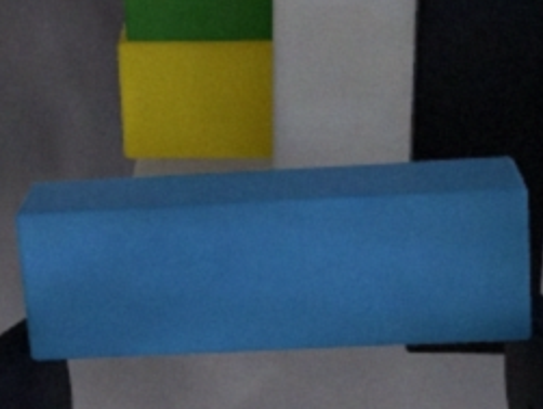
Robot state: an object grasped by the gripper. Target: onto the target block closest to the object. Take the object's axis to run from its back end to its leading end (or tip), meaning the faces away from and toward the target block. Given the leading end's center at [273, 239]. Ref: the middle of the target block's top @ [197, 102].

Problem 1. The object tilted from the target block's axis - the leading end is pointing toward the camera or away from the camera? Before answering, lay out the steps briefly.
If it were straight, the object would be seen about 31° from end-on
It's seen about 22° from end-on
Its back end leans 31 - 22 = 9° toward the camera, so its leading end points away from the camera
Answer: Away

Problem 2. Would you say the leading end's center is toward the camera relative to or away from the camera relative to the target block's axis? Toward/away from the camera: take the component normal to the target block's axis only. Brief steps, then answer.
Leading end at [273, 239], target block at [197, 102]
Gap along the axis ≈ 28.7 mm
Pushed straight on, it lands at [275, 122]
Its miss has a component of 13.5 px away from the camera
Scale that way ≈ 7.13 px/mm
Offset = 13.5 / 7.13 = 1.9 mm
Answer: Away

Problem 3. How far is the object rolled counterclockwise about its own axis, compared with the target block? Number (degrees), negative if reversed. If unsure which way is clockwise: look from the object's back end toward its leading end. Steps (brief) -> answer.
Across its leading end, its midline runs from [39, 251] to [514, 227]
Matched to the target block, that would run from [38, 241] to [514, 238]
So it's rolled about 3° counterclockwise
Answer: 3
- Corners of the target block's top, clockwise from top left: [114, 42], [275, 39], [277, 160], [123, 162]
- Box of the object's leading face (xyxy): [31, 154, 516, 320]
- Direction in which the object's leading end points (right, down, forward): [0.08, -0.25, 0.97]
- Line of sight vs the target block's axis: 26°
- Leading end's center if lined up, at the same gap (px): [180, 216]
